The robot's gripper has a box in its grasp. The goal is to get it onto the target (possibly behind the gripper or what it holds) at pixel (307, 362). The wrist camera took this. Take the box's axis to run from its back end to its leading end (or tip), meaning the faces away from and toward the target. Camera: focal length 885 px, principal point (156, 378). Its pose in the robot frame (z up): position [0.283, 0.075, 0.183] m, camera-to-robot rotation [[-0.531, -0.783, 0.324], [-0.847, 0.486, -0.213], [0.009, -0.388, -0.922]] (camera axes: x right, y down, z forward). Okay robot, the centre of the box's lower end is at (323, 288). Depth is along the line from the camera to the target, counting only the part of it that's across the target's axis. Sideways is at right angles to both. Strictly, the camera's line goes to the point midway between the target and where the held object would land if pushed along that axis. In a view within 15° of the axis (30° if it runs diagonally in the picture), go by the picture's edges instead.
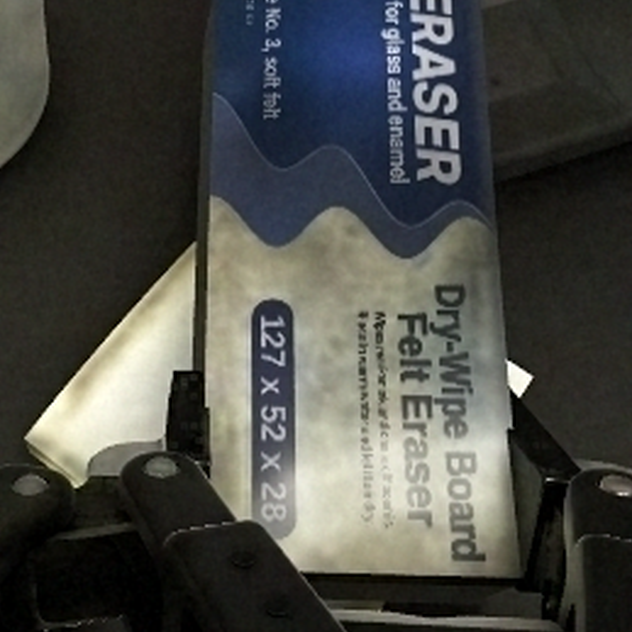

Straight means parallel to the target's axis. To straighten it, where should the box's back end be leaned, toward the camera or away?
It should be leaned away from the camera.
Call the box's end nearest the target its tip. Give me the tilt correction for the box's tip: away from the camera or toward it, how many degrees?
Toward the camera, 6.8°
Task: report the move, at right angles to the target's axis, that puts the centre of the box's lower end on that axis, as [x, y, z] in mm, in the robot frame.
[-10.1, 9.6, 0.0]
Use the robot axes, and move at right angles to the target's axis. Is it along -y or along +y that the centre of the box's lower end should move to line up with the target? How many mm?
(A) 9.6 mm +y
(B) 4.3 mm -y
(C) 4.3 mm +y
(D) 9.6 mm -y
A
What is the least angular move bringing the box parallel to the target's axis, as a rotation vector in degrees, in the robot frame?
[7, 2, 0]
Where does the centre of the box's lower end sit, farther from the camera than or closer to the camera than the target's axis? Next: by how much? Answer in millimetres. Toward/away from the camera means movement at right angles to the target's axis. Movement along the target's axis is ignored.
Farther, 13.7 mm
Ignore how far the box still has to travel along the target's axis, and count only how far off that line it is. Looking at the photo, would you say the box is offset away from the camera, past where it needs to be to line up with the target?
Yes
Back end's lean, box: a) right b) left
b
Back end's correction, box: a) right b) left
a
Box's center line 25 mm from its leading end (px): (337, 234)
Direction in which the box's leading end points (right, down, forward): [0.07, 0.30, 0.95]
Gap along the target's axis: 8.2 mm
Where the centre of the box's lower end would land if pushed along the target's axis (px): (316, 306)
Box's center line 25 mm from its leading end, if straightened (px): (347, 223)
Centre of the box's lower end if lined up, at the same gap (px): (314, 346)
